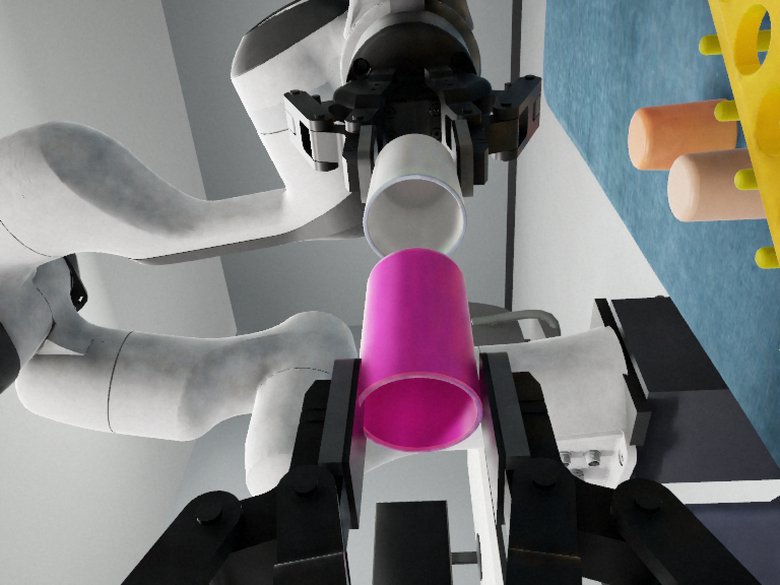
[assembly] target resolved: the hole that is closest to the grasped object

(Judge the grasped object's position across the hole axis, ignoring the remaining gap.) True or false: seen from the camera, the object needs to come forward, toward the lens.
True

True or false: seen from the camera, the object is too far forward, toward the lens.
False

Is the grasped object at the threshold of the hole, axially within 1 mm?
no
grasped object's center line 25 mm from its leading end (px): (418, 338)
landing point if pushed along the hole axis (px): (414, 233)
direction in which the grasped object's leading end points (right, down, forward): [0.00, -0.68, 0.73]
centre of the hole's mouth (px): (415, 223)
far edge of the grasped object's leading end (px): (417, 310)

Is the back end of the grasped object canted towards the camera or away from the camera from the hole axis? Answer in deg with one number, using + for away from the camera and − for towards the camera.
11

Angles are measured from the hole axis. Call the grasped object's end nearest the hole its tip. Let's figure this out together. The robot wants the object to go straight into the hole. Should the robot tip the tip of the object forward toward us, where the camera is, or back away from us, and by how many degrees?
Back away from us, 11 degrees.
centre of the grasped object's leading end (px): (415, 279)
